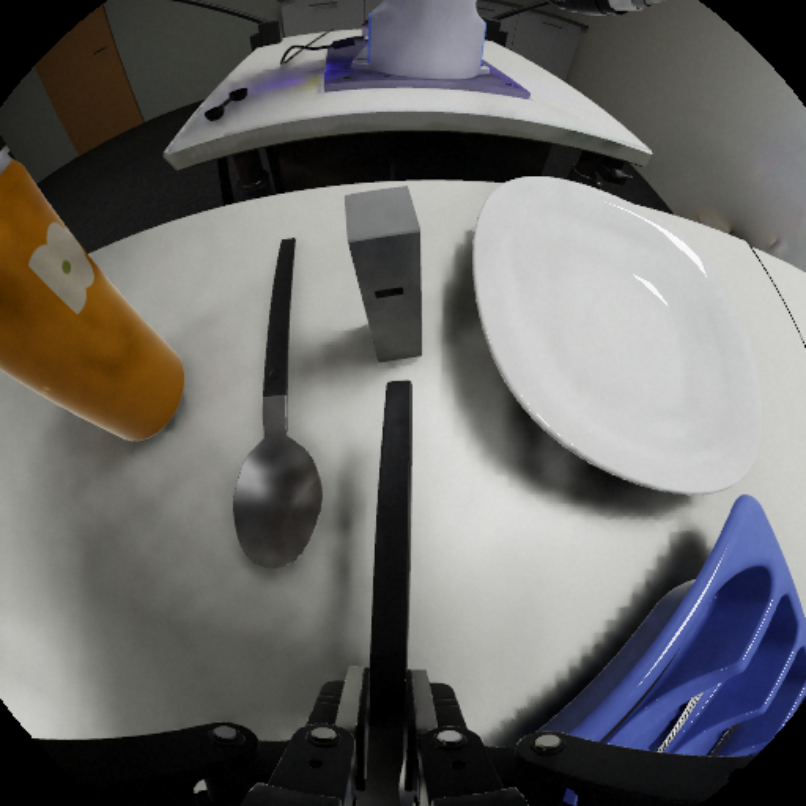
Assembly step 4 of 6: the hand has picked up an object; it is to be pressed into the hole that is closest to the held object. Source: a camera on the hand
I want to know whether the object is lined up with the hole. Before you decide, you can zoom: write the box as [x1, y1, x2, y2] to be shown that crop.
[300, 220, 500, 420]
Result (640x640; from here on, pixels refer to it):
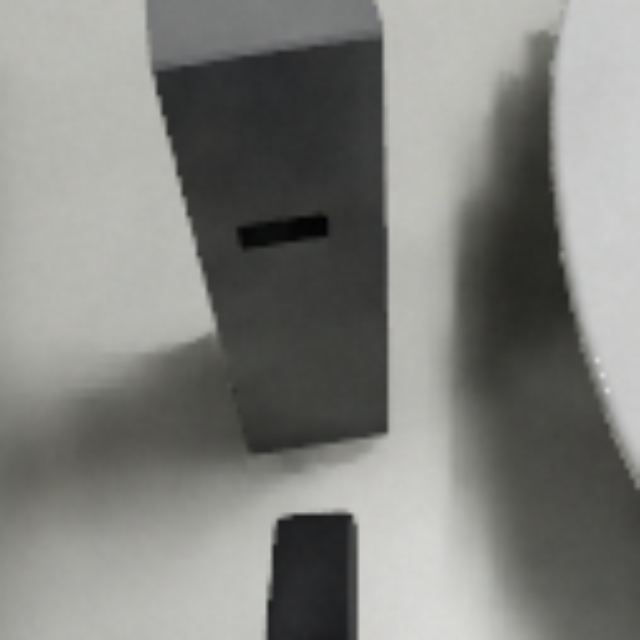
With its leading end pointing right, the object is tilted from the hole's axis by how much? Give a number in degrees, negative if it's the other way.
+10
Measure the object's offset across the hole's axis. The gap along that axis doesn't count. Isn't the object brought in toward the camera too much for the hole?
No
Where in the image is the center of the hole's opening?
[283, 231]
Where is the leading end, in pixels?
[316, 514]
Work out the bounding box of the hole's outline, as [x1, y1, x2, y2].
[236, 212, 329, 250]
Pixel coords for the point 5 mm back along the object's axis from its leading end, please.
[314, 557]
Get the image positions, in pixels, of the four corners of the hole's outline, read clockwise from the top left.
[236, 227], [327, 212], [329, 236], [240, 250]
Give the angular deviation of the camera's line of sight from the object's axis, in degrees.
64
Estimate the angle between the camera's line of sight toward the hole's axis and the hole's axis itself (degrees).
51
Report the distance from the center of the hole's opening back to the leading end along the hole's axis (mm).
32.4
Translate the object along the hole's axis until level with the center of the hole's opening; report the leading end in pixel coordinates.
[278, 268]
